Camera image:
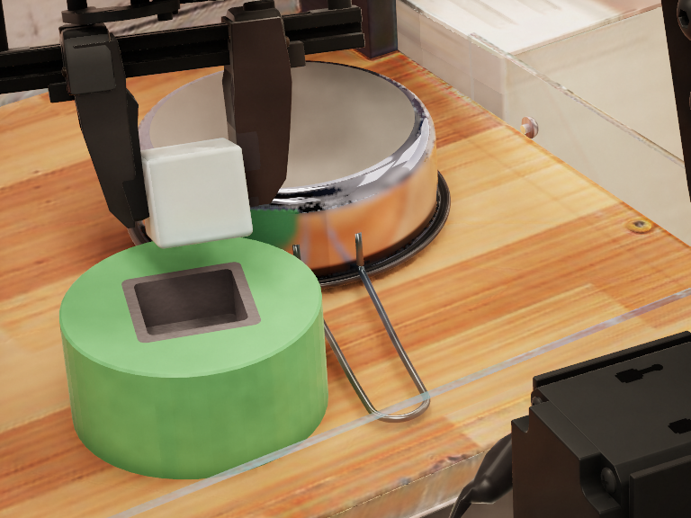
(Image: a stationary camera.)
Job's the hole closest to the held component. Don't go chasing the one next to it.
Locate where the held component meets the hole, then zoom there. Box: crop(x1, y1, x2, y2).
crop(90, 70, 380, 360)
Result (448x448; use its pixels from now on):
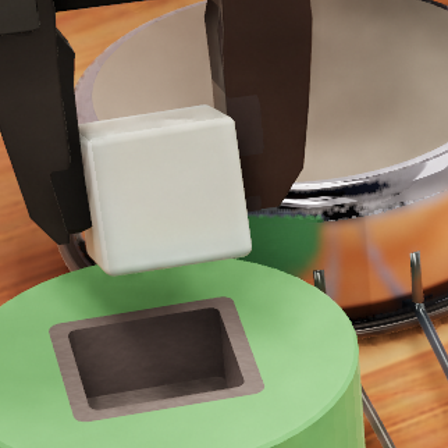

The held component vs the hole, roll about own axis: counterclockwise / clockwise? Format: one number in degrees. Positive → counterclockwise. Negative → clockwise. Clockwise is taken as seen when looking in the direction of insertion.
1

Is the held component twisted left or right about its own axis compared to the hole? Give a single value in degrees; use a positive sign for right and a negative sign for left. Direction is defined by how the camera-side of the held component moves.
1

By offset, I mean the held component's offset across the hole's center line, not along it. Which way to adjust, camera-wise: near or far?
Near.

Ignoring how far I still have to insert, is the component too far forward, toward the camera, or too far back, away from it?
It's too far back.

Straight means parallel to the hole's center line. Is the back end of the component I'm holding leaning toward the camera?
No.

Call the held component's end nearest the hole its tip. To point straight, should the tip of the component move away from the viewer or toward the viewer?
away

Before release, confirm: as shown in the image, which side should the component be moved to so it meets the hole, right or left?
Left

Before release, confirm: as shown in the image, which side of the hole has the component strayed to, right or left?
Right

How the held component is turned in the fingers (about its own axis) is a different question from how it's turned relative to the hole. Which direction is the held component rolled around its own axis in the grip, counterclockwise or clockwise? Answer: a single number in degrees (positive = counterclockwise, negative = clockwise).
4

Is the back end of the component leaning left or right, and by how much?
Left, 2°

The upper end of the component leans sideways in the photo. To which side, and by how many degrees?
Left, 2°

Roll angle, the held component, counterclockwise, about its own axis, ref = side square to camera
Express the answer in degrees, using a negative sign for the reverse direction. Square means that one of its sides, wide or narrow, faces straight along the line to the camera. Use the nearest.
7

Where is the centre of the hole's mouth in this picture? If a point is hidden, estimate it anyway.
(155, 357)

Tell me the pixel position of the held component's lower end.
(169, 257)

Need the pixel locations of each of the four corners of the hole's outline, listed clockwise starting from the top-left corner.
(66, 330), (217, 306), (246, 385), (90, 411)

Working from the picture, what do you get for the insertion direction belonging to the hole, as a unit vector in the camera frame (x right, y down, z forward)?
[0.05, 0.85, 0.52]

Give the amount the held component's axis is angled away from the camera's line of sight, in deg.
81 deg

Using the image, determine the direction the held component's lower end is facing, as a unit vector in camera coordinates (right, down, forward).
[0.12, 0.98, 0.17]

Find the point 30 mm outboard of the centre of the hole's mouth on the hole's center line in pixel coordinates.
(140, 204)

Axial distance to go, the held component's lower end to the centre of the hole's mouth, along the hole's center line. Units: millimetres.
16.9 mm

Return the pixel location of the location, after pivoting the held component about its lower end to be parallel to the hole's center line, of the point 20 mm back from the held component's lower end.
(159, 153)

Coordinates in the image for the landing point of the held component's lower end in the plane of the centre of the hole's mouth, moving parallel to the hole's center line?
(177, 342)
